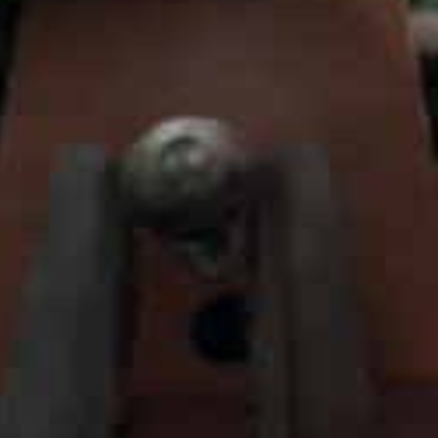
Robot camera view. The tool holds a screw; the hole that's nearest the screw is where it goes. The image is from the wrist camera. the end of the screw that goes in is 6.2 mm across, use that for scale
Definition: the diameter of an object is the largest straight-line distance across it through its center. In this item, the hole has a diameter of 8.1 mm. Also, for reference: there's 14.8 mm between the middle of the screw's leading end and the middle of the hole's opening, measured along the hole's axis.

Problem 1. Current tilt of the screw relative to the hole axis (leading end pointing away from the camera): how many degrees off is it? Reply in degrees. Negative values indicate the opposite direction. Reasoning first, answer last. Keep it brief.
If it were straight, the screw would be seen about 38° from end-on
It's seen about 30° from end-on
Its back end leans 38 - 30 = 8° towards the camera, so its leading end points away from the camera
=> +8
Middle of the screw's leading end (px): (208, 246)
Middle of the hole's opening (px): (229, 329)
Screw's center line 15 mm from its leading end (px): (184, 162)
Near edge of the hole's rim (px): (236, 360)
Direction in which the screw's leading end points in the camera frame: [0.13, 0.49, 0.86]
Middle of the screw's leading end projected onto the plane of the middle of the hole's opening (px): (227, 330)
